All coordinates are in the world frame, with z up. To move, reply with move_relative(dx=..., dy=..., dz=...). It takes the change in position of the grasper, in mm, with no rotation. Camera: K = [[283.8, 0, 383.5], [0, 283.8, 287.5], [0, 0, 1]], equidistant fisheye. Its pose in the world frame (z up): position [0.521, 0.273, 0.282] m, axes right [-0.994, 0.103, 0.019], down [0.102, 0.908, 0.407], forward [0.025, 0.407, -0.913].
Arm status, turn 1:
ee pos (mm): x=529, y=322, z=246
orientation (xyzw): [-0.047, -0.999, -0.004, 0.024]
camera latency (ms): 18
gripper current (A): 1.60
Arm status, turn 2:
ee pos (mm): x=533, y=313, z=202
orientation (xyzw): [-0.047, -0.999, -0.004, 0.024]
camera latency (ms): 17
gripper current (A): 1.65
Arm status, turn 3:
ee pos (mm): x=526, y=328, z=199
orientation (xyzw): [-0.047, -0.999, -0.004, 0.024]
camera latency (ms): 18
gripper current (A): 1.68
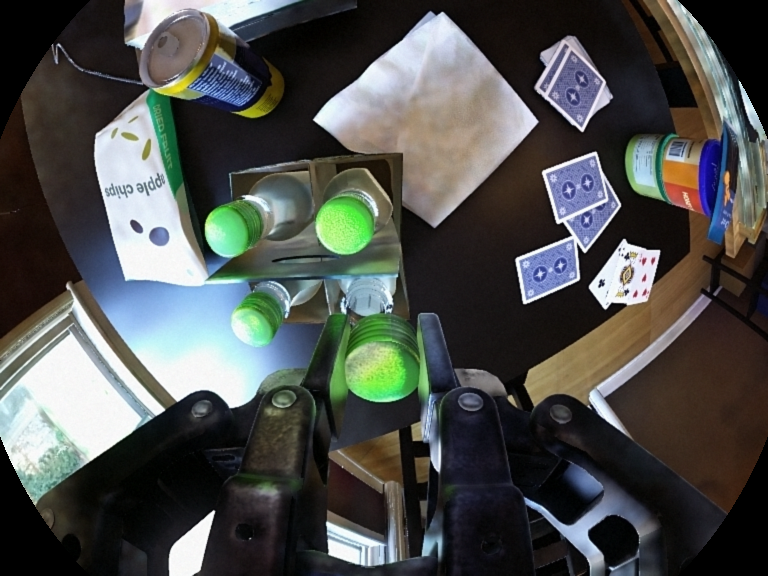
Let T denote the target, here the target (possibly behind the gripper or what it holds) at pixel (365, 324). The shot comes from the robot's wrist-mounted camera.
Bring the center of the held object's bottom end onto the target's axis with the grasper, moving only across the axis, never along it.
move_relative(dx=9, dy=12, dz=0)
